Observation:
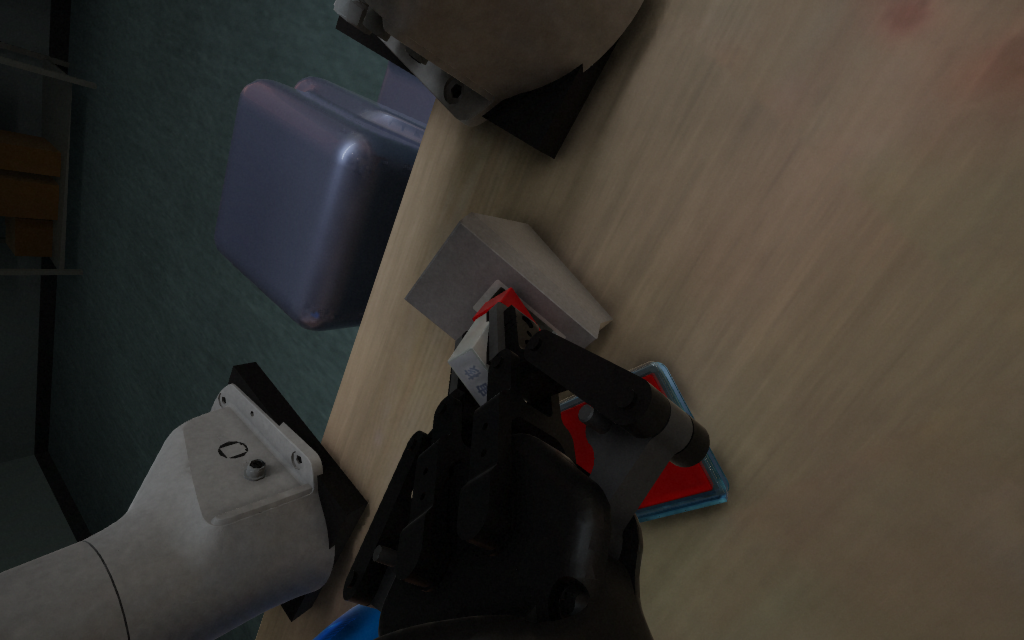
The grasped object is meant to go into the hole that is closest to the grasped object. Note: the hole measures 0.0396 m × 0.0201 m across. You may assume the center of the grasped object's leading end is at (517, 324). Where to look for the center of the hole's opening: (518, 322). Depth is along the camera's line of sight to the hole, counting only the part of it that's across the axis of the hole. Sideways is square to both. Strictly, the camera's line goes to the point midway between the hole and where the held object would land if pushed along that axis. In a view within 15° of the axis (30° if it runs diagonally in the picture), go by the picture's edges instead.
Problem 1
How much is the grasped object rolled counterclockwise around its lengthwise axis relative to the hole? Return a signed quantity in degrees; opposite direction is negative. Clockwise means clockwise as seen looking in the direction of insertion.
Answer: -16

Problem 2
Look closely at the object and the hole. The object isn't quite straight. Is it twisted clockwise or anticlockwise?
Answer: clockwise

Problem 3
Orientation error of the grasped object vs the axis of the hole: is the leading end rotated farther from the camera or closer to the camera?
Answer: Farther

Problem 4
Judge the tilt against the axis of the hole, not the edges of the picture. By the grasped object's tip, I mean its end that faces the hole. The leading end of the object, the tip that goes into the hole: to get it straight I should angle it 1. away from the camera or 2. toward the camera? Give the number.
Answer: 2

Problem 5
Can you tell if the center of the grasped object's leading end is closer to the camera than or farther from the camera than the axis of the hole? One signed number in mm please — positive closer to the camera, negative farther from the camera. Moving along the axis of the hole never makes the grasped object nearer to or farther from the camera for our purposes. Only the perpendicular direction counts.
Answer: 2.0

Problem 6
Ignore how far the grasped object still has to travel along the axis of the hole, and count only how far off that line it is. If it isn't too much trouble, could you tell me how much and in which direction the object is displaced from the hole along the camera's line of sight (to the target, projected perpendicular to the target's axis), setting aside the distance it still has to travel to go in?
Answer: 2.0 mm toward the camera
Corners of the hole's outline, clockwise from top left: (501, 286), (558, 334), (535, 355), (480, 310)
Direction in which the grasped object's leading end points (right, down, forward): [0.22, -0.37, 0.90]
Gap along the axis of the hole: 5.1 mm
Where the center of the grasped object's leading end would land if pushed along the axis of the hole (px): (520, 319)
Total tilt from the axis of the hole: 8°
